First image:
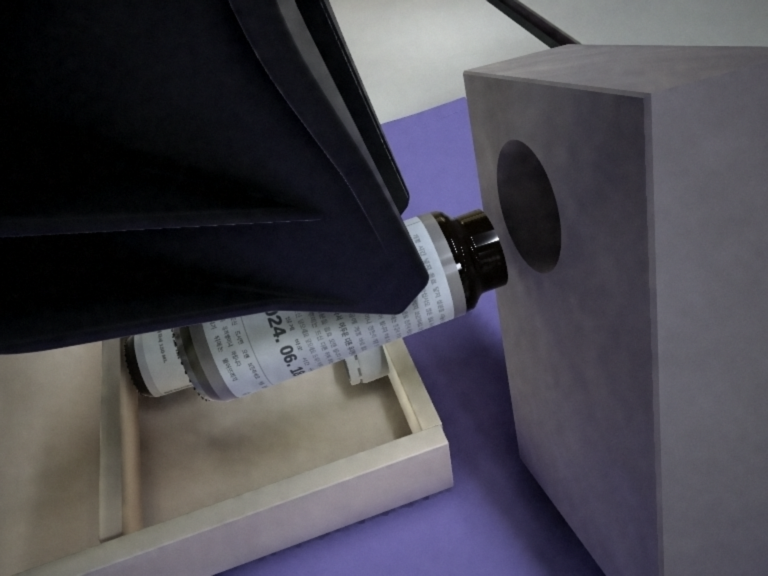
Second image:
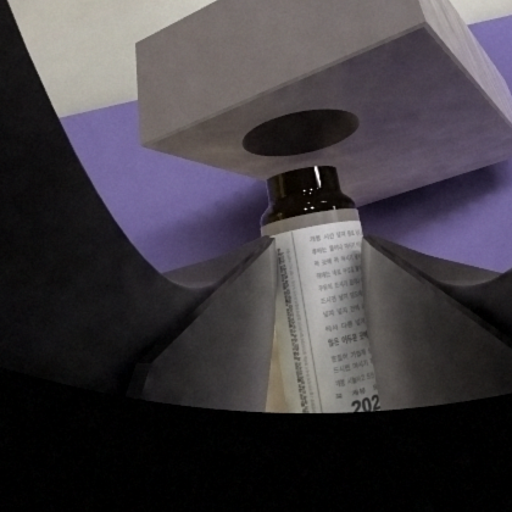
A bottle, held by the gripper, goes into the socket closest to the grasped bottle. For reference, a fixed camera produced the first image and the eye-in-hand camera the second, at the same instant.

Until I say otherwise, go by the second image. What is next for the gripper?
Swing the bottle's tail end 5.9° nearer to the camera, pivoting on its leading end. Shift the bottle 1.9 mm to the right and 11.5 mm nearer to the camera. Then guide it straight in.

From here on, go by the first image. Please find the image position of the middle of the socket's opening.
(526, 207)

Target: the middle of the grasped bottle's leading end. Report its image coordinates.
(490, 247)

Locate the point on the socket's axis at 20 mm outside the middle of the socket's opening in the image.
(437, 233)

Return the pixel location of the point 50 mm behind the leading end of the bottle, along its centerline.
(279, 324)

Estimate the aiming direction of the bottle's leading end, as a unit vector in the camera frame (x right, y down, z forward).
[0.94, -0.34, 0.06]

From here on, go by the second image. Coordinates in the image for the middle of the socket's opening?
(301, 134)

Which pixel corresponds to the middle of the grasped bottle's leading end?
(301, 175)

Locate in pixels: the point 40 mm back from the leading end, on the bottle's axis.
(333, 352)

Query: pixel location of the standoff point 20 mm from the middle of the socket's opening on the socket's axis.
(317, 218)

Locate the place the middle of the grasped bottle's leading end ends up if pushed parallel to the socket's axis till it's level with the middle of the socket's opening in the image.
(296, 151)

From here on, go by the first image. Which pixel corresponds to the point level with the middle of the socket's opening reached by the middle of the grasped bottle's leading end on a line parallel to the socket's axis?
(517, 239)

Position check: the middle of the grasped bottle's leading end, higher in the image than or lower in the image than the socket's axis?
lower

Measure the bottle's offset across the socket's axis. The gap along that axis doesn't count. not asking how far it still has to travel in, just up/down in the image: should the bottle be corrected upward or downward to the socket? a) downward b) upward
b
